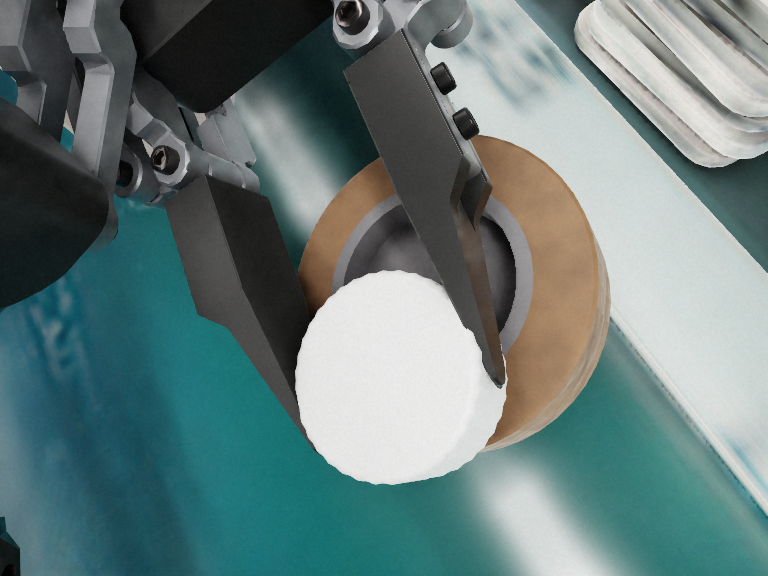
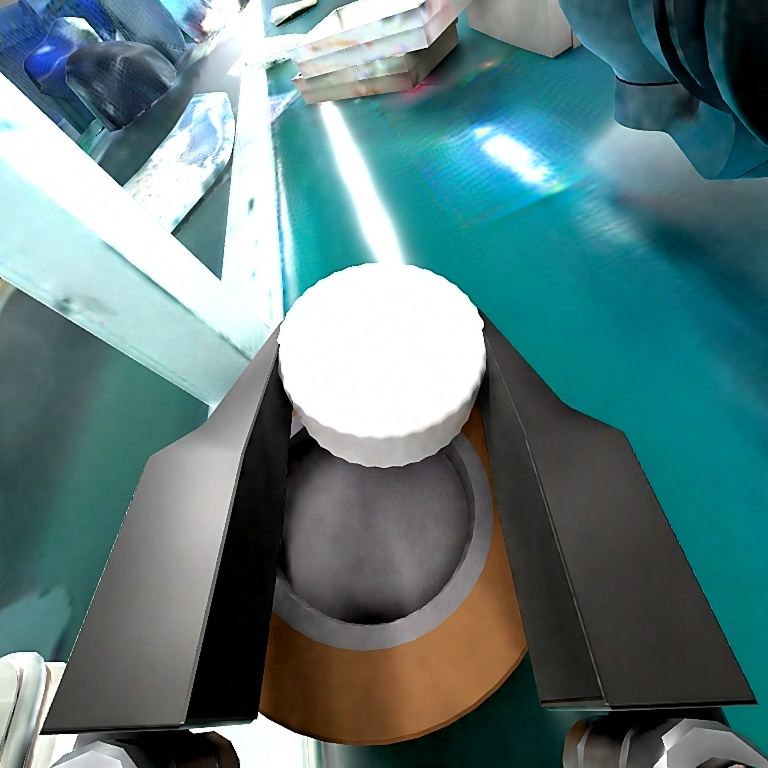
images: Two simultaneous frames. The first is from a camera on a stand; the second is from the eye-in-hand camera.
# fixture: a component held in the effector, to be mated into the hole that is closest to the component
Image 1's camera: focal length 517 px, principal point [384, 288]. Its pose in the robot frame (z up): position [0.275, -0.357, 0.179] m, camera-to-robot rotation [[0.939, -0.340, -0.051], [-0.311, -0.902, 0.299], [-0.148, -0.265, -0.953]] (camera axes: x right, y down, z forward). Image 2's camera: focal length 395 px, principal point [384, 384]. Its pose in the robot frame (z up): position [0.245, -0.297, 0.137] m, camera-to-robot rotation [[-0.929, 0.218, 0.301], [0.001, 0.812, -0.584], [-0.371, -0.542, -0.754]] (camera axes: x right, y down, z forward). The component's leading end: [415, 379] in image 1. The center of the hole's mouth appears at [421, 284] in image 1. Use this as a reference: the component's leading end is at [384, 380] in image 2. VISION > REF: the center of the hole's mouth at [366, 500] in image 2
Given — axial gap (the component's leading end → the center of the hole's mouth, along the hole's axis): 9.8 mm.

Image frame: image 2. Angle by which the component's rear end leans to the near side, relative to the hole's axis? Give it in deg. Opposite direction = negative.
0

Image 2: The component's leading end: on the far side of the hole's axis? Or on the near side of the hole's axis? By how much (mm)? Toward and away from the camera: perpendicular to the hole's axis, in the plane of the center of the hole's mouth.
20.9 mm to the far side

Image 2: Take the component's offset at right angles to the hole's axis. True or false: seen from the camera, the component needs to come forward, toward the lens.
True

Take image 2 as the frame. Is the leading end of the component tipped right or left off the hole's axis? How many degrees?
0°
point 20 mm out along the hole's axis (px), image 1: [377, 260]
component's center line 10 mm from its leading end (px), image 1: [390, 374]
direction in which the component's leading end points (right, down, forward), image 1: [0.49, 0.23, 0.84]
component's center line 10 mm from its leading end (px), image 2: [382, 353]
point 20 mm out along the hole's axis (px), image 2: [356, 468]
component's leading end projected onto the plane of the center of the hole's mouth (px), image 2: [385, 402]
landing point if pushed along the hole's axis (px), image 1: [435, 382]
